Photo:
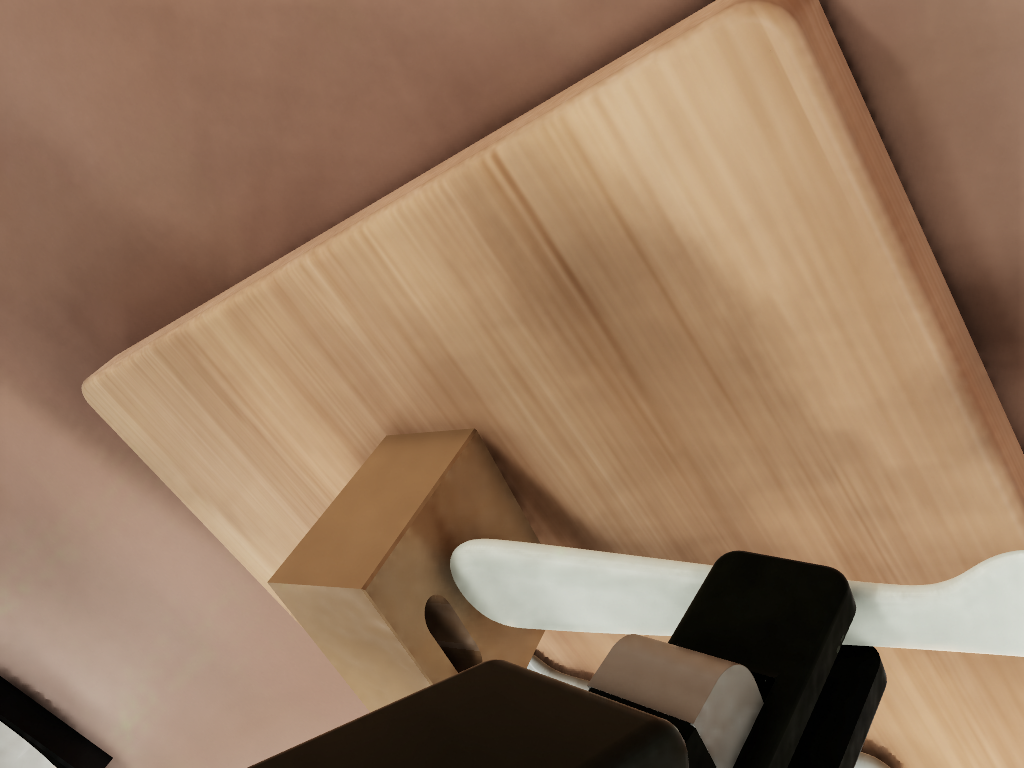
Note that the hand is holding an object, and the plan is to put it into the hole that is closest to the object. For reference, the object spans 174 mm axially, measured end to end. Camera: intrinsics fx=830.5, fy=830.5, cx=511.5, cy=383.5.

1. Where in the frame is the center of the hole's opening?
[454, 639]

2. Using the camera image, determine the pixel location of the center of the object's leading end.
[459, 580]

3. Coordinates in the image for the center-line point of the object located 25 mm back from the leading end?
[555, 589]

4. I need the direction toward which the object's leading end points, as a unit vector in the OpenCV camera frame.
[-0.79, 0.08, 0.60]

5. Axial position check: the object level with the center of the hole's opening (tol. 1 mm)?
Yes

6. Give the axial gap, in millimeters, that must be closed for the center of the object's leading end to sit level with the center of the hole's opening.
0.3 mm

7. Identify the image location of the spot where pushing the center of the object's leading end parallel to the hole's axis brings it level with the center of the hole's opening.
[458, 580]

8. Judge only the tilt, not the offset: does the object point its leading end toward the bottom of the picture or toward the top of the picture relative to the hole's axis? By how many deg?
1 degree up

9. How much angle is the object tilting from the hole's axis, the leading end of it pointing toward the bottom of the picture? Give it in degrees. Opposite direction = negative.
-1

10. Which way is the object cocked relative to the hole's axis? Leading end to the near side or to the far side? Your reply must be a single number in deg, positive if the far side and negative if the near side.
1

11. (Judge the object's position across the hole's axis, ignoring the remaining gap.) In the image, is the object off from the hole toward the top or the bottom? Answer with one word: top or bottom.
top

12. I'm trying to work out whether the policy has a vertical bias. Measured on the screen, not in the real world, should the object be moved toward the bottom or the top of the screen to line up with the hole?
Bottom

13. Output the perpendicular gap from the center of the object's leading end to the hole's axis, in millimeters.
12.2
